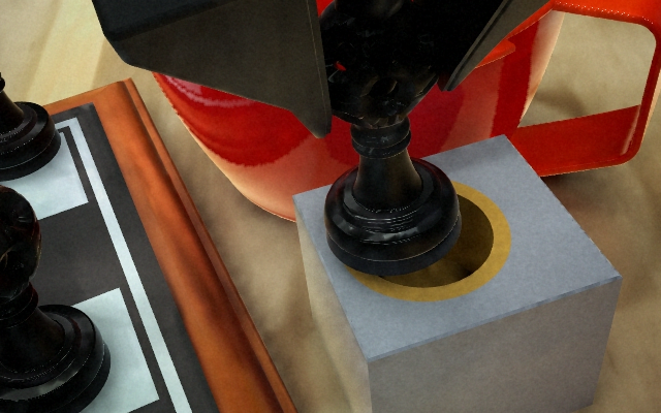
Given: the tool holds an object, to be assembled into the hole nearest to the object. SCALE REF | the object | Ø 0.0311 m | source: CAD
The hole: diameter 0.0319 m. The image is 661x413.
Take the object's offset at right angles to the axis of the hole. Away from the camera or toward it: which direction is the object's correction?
Toward the camera.
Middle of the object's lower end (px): [393, 226]
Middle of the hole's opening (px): [422, 234]
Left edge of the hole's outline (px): [353, 236]
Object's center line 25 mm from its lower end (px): [380, 142]
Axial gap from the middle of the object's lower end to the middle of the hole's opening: 0.21 cm
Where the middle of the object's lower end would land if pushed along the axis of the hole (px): [393, 232]
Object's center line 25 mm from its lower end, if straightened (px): [388, 141]
